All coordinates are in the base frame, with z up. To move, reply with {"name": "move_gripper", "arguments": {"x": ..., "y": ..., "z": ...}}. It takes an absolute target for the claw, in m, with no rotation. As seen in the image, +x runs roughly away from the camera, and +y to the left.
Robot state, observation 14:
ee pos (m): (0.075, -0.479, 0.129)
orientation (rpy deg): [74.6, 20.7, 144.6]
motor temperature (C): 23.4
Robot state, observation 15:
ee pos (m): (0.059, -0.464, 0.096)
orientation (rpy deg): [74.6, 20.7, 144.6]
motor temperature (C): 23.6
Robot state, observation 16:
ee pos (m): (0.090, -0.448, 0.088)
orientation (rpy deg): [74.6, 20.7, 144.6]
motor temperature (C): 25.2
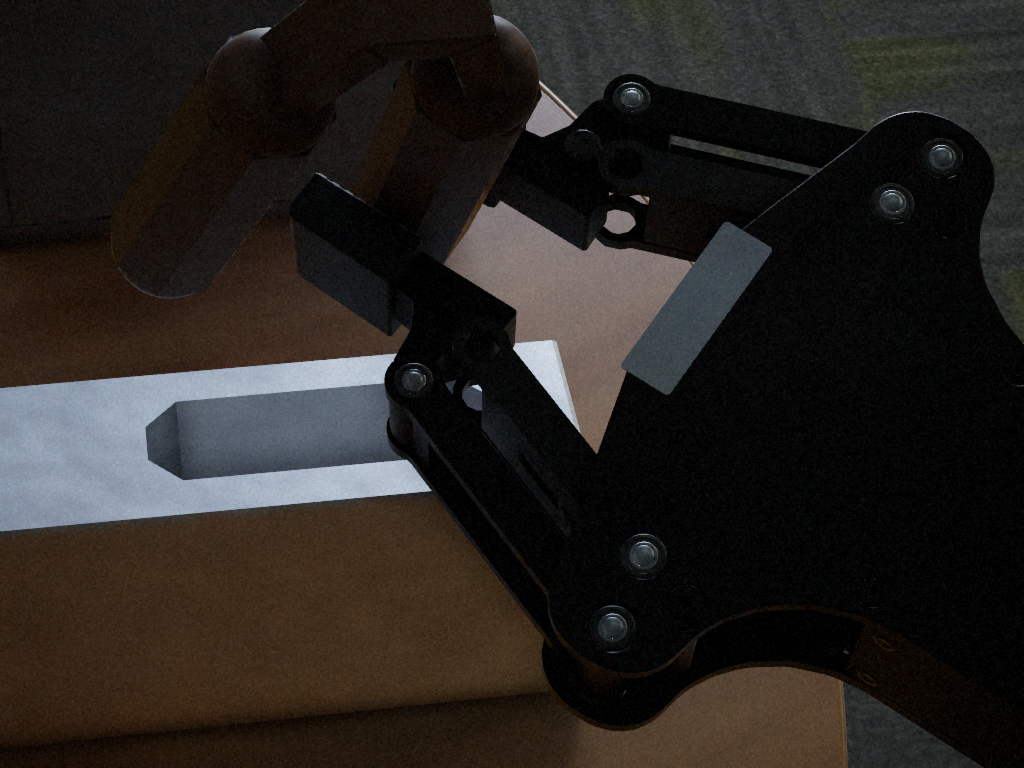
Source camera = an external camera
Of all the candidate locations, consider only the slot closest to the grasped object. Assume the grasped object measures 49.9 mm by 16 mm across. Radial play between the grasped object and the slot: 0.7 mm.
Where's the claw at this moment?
(0.090, -0.448, 0.088)
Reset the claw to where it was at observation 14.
{"name": "move_gripper", "arguments": {"x": 0.075, "y": -0.479, "z": 0.129}}
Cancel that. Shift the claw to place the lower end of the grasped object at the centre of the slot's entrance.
{"name": "move_gripper", "arguments": {"x": 0.087, "y": -0.453, "z": 0.057}}
